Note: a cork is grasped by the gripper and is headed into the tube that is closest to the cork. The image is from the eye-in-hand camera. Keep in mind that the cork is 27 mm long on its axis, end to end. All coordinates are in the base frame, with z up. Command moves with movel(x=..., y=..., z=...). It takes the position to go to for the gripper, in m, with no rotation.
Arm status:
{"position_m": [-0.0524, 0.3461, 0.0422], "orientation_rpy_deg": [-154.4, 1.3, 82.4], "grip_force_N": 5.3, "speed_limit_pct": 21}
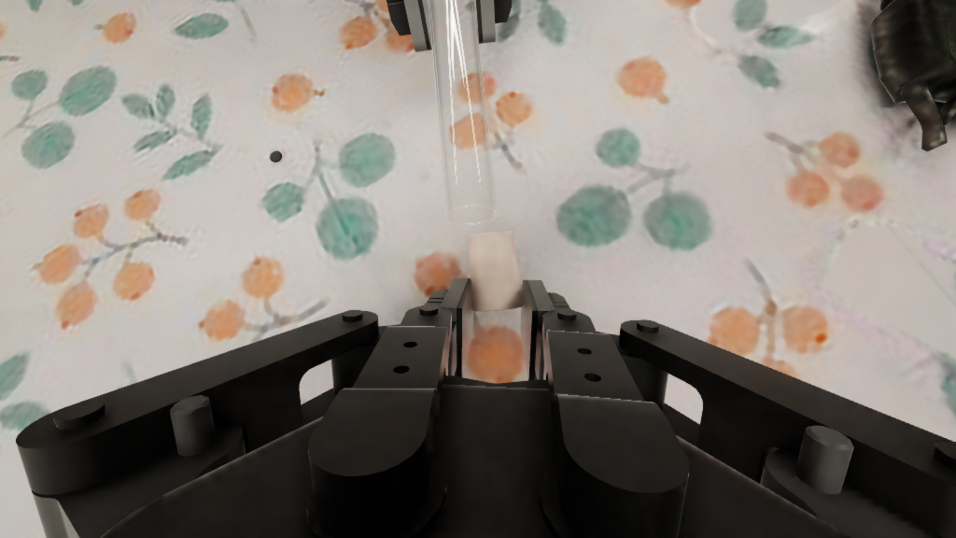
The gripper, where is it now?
[-0.0524, 0.3461, 0.0422]
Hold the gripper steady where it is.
movel(x=-0.0524, y=0.3461, z=0.0422)
